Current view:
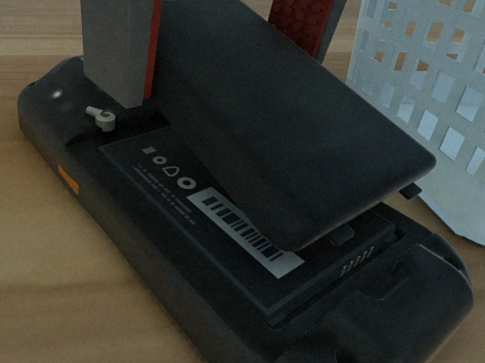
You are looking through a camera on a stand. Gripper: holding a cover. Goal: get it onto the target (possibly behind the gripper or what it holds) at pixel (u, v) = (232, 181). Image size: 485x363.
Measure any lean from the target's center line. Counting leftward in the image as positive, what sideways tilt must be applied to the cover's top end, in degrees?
15°
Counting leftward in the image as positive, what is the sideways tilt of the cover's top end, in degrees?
-15°
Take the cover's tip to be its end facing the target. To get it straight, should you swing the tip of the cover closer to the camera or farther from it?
closer
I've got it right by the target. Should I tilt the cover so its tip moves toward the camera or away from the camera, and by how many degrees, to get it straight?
Tip toward the camera, 9°
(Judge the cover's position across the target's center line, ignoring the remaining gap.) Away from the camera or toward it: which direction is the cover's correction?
Toward the camera.
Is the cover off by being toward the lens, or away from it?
Away from the lens, 11 mm.
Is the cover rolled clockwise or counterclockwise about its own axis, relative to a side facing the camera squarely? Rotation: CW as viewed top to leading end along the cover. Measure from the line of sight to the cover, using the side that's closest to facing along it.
Clockwise
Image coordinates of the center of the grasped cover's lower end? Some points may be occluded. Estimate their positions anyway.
[254, 95]
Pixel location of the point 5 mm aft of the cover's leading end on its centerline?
[262, 81]
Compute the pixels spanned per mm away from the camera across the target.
1.9
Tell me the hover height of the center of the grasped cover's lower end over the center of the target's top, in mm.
24 mm
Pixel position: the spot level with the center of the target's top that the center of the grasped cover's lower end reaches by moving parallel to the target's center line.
[239, 163]
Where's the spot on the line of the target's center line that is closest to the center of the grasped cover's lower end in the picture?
[247, 110]
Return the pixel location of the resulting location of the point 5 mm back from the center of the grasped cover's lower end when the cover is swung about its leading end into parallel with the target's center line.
[258, 79]
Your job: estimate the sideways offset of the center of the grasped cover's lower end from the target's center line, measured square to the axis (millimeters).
11 mm
